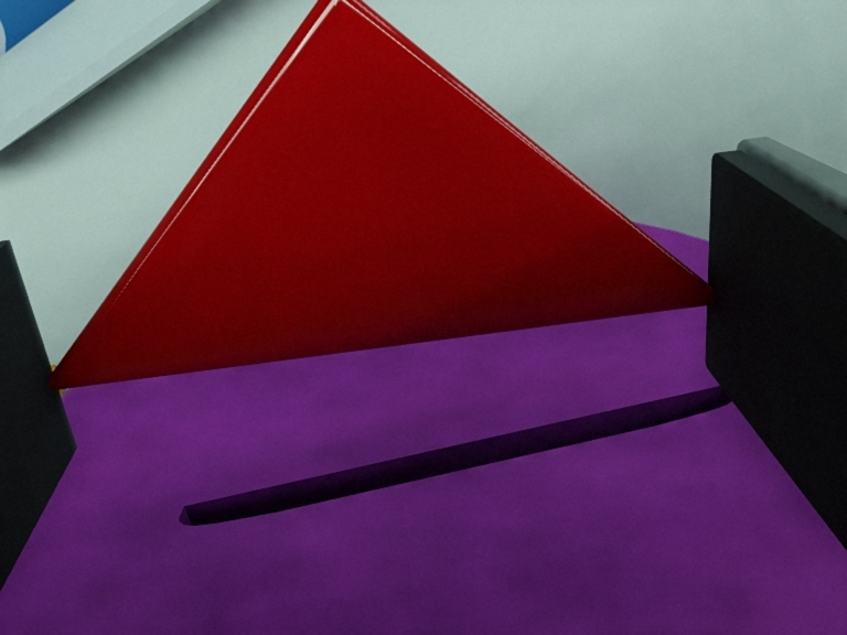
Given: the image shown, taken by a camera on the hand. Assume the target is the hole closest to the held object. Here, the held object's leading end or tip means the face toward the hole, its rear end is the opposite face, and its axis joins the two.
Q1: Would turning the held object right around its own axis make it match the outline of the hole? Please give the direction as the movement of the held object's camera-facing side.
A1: Yes
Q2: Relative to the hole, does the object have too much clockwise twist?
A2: Yes.
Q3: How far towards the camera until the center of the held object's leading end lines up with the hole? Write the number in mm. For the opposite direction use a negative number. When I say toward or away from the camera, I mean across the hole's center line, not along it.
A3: -7.1
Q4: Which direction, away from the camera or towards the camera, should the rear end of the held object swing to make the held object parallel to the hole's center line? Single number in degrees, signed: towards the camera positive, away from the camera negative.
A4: 8.5
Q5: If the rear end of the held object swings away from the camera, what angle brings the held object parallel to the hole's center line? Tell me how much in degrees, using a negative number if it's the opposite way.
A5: -8.5
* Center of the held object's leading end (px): x=386, y=345
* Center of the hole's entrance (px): x=467, y=455
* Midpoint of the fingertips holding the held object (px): x=381, y=305
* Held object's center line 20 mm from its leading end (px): x=364, y=190
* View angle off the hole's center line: 44.5 degrees
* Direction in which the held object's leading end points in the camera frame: [0.10, 0.88, 0.47]
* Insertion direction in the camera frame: [0.10, 0.80, 0.59]
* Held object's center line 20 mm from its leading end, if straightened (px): x=364, y=201
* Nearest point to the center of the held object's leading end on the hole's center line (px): x=452, y=303
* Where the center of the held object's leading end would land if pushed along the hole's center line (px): x=411, y=499
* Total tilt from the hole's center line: 8.5 degrees
